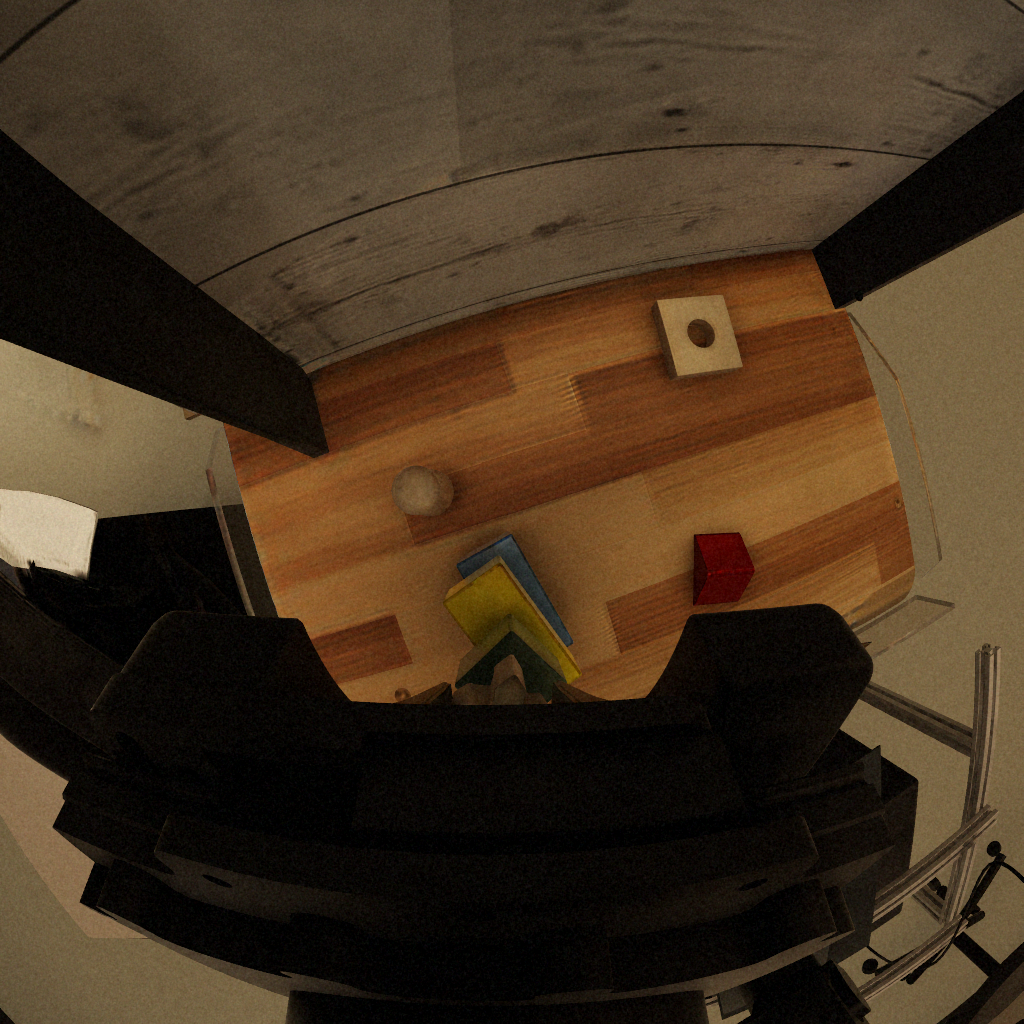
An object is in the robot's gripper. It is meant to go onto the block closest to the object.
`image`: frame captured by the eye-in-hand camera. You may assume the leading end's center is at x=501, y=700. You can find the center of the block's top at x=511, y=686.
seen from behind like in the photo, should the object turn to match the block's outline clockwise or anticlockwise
anticlockwise
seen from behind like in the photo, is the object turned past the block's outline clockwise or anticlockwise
clockwise
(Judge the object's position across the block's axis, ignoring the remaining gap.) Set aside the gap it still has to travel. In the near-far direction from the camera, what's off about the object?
It's too far from the camera.
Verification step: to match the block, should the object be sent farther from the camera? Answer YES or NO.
NO
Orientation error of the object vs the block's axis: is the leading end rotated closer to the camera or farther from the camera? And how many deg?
Farther, 3°
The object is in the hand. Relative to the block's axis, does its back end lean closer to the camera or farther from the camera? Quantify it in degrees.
Closer, 3°
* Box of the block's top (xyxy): [452, 630, 569, 737]
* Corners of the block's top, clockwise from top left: x=452, y=686, x=511, y=630, x=569, y=683, x=511, y=737
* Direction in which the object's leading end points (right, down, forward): [-0.03, 0.04, 1.00]
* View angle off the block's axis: 21°
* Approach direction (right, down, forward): [-0.04, -0.02, 1.00]
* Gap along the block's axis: 6.9 mm
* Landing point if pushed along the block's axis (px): x=501, y=693
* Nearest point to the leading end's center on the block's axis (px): x=512, y=693
